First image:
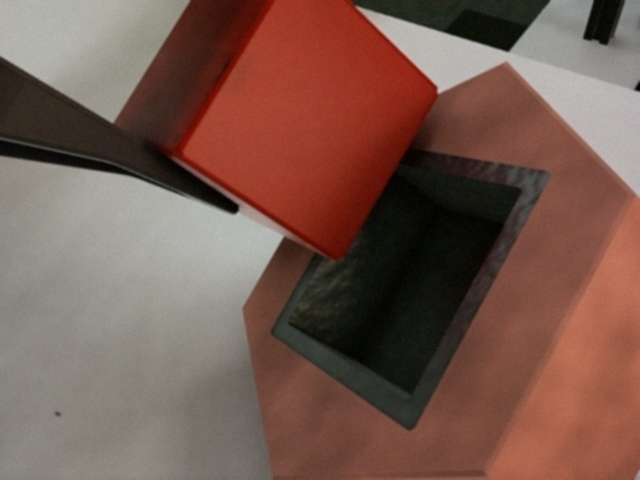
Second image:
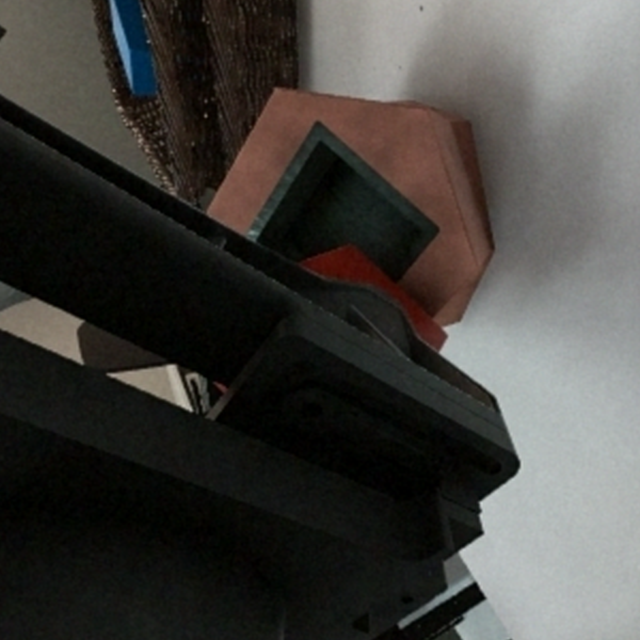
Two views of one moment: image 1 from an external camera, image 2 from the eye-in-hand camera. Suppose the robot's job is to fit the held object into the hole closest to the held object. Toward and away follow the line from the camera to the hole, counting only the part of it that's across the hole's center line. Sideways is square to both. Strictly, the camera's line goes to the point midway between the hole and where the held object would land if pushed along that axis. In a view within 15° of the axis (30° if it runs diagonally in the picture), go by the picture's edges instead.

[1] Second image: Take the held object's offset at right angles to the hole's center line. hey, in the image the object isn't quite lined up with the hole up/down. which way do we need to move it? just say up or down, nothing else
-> up
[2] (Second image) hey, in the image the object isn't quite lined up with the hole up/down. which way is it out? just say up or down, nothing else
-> down
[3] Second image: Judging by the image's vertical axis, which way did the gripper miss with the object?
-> Down
